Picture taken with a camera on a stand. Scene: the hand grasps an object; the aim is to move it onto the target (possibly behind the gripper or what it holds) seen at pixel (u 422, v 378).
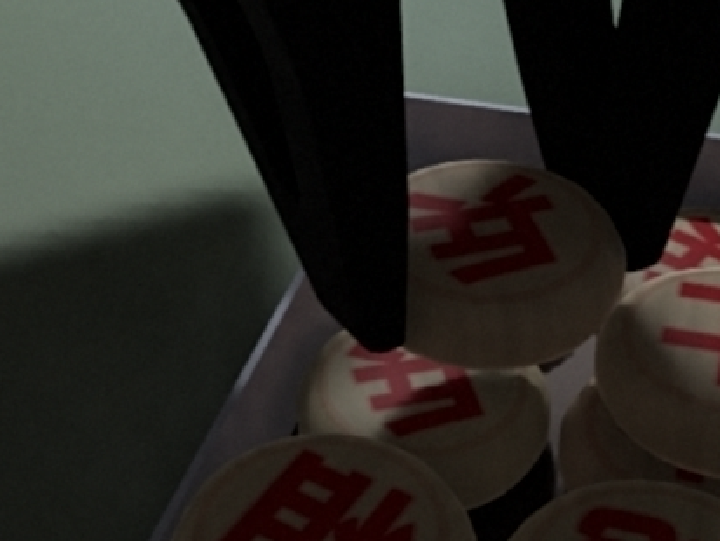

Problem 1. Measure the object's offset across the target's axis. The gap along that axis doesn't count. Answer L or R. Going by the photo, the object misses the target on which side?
R
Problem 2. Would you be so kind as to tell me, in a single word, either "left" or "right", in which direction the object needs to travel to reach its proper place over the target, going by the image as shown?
left
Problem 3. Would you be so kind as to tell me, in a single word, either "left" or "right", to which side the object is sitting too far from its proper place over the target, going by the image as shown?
right
